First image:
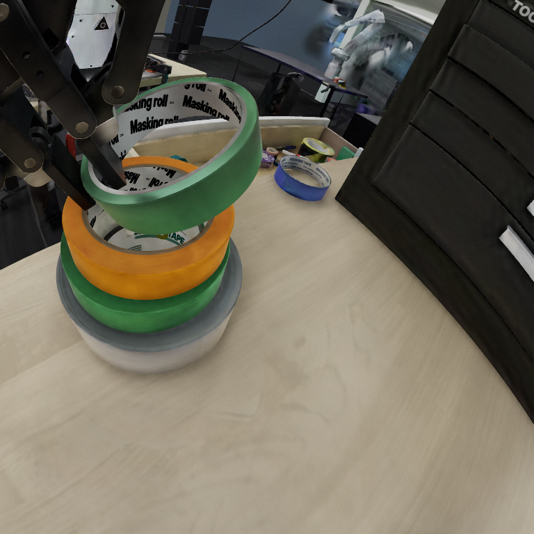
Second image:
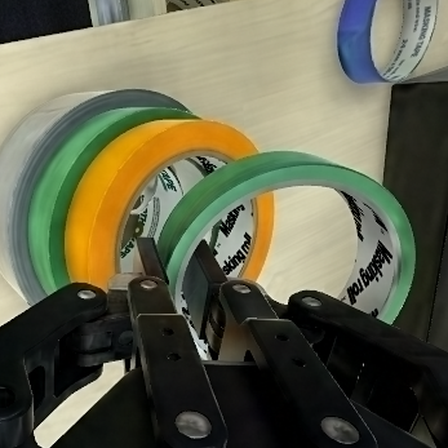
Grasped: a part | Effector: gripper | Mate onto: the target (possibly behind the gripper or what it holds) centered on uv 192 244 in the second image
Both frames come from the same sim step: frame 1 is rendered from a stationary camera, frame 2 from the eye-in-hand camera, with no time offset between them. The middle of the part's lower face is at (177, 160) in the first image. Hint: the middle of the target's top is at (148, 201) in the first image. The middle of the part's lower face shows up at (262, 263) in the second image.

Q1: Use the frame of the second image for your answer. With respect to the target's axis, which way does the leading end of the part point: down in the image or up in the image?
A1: Up
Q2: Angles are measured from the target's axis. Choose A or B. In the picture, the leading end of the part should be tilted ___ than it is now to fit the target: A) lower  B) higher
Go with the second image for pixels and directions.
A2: A
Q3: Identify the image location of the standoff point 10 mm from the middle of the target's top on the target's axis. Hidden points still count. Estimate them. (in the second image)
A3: (207, 249)
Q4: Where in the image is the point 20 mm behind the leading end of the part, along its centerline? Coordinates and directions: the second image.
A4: (281, 284)
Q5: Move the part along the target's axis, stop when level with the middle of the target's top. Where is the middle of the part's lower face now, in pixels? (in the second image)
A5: (215, 245)
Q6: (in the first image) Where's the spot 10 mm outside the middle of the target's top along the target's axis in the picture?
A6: (149, 187)
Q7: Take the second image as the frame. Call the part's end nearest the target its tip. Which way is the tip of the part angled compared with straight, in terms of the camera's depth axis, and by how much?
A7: Away from the camera, 24°
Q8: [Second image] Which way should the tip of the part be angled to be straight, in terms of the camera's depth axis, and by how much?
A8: Toward the camera, 24°
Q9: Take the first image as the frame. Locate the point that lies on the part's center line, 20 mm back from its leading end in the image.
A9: (164, 133)
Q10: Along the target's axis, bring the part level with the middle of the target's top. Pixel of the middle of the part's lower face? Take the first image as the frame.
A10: (172, 200)
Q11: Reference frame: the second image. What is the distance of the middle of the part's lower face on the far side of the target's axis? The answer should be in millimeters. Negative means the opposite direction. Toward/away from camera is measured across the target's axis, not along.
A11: +14.1
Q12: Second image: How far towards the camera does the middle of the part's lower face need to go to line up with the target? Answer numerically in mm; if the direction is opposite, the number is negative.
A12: +14.1
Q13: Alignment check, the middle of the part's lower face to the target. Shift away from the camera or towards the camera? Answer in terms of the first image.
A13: Towards
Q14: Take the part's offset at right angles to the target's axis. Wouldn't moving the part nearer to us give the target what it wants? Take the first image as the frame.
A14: Yes
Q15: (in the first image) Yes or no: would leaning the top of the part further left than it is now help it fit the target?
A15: no
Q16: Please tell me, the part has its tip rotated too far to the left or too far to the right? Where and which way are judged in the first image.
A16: Too far to the right.
